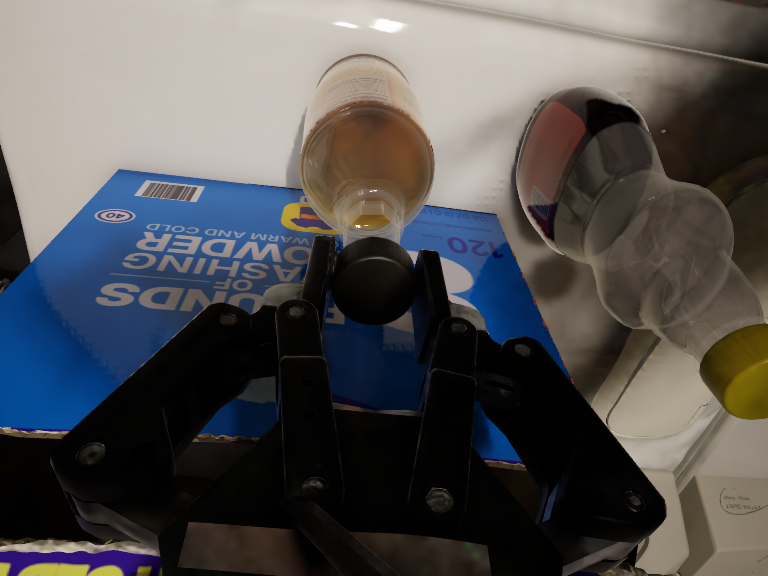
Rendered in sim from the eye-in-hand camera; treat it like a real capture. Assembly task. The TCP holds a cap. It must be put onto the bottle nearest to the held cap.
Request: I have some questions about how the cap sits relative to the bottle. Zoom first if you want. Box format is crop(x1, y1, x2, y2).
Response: crop(290, 180, 430, 320)
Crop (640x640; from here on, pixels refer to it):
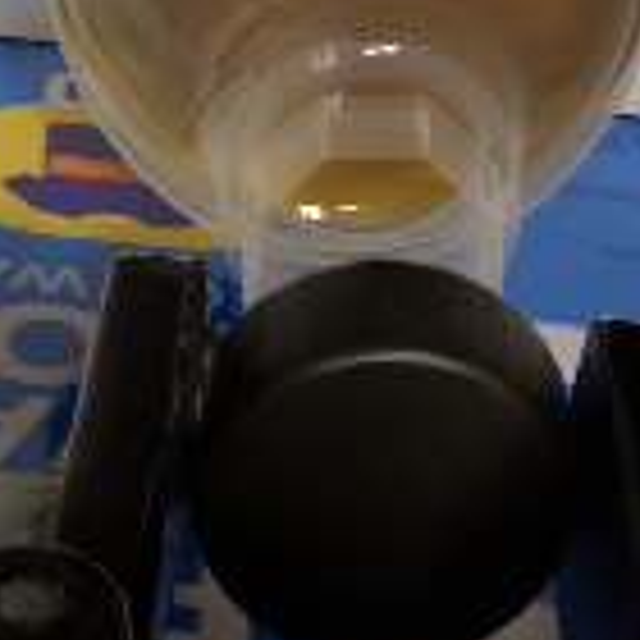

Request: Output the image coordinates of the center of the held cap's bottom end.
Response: (380, 427)

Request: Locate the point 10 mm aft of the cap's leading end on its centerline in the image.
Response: (384, 492)

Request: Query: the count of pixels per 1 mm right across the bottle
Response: 11.3

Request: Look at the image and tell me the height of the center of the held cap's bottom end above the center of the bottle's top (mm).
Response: 26 mm

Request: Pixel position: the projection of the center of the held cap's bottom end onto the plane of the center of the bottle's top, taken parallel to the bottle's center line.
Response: (372, 263)

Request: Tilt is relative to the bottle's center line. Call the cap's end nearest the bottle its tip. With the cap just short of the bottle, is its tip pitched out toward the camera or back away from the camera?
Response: Back away from the camera

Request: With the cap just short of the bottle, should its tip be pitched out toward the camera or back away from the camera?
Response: Out toward the camera
